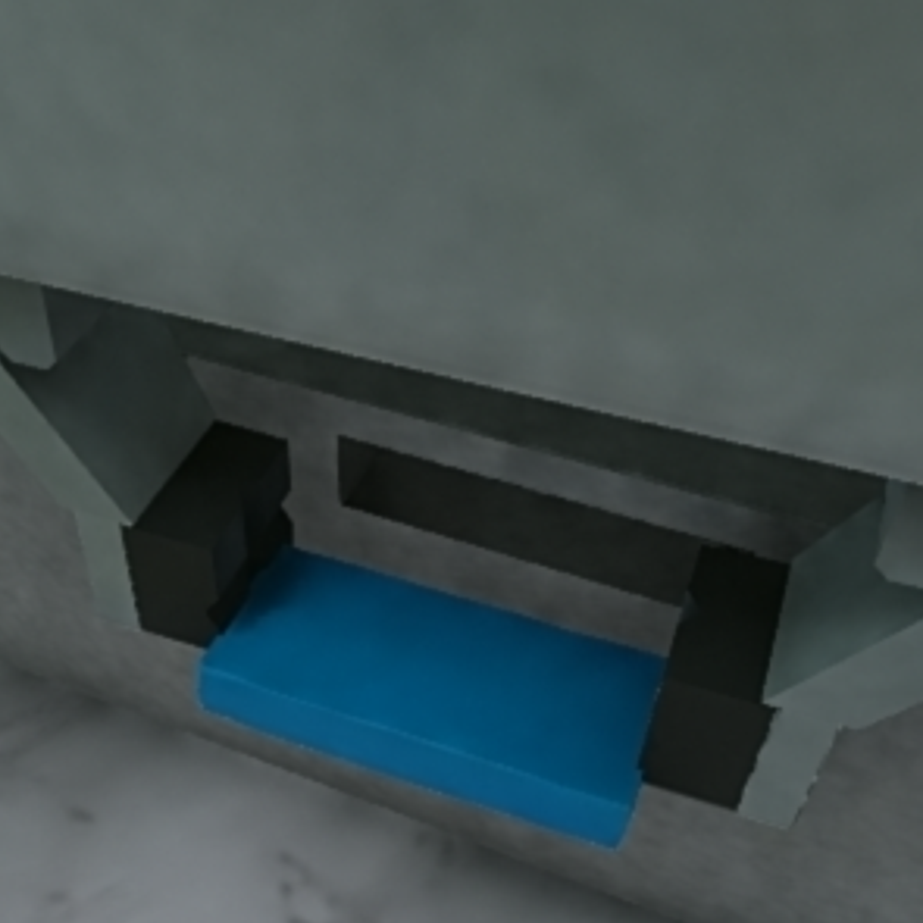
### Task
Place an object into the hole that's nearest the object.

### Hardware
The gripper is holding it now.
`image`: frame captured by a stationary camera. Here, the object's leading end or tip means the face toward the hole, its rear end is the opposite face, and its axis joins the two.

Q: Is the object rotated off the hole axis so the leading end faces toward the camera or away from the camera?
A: away
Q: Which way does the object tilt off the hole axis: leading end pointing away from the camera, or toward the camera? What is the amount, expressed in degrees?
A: away, 2°
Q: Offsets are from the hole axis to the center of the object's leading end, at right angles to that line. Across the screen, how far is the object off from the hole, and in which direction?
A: 1.0 mm to the left
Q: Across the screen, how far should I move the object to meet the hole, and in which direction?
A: 1.0 mm to the right
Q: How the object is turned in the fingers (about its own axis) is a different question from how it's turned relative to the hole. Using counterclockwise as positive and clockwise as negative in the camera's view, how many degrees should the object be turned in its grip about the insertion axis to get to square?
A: +2°
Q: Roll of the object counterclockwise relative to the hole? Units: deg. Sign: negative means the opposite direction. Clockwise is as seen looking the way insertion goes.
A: -2
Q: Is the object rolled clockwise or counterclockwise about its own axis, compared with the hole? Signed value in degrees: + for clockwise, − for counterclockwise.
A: 2
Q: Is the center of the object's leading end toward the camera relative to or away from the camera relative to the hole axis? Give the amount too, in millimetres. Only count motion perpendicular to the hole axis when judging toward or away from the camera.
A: away, 4.0 mm
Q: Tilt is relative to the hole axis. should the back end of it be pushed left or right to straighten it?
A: left
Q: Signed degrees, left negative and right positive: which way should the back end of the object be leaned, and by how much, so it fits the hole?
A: -3°
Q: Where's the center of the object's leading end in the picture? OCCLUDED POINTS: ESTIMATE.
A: x=466, y=621
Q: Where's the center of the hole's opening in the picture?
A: x=530, y=526
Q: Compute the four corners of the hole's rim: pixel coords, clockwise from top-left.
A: x=336, y=433, x=756, y=552, x=734, y=624, x=338, y=504
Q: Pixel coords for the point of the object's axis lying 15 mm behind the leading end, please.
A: x=418, y=722
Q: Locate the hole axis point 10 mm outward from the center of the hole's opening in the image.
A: x=497, y=585
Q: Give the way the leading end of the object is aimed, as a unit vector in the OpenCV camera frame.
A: [0.37, -0.66, 0.65]
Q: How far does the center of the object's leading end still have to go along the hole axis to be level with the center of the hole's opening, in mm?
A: 12.9 mm
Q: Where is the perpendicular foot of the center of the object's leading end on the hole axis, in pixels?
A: x=487, y=602
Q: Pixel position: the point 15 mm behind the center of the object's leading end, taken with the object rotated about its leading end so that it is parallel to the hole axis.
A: x=409, y=721
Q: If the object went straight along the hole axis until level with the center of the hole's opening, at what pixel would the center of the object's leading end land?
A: x=509, y=545
